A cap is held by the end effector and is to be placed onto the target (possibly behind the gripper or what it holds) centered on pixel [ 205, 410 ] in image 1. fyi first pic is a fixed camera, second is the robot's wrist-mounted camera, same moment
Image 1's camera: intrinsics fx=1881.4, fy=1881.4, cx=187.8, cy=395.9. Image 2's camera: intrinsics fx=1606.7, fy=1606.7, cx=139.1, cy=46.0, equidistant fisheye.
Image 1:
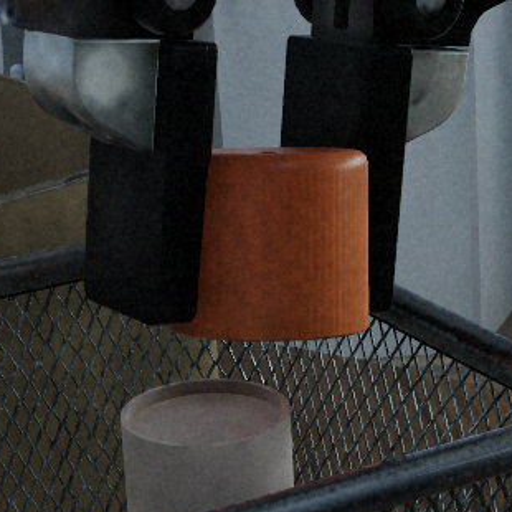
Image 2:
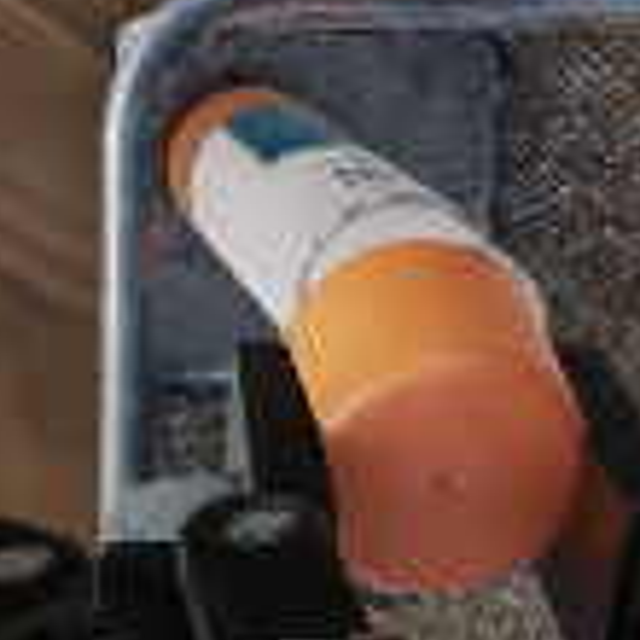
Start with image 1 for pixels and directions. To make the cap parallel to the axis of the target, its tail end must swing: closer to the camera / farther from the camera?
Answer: Closer
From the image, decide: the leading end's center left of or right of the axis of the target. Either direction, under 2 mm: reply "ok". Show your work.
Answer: Leading end at (268, 328), target at (205, 410)
Gap along the axis ≈ 11.1 mm
Pushed straight on, it lands at (272, 401)
Its miss has a component of 67.3 px right
Scale that way ≈ 7.08 px/mm
Offset = 67.3 / 7.08 = 9.5 mm
Final answer: Right
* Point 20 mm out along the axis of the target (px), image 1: (196, 276)
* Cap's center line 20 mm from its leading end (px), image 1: (268, 183)
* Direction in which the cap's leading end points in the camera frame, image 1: [0.01, 0.99, 0.17]
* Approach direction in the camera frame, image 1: [0.06, 0.92, 0.40]
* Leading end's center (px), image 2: (409, 356)
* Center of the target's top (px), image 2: (452, 346)
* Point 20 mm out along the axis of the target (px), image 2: (520, 405)
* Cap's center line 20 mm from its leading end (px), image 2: (442, 459)
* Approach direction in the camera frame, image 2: [-0.18, -0.13, 0.98]
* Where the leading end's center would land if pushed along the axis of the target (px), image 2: (376, 325)
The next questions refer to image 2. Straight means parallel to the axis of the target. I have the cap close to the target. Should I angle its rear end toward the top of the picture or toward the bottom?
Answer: Top
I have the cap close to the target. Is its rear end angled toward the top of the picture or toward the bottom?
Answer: Bottom
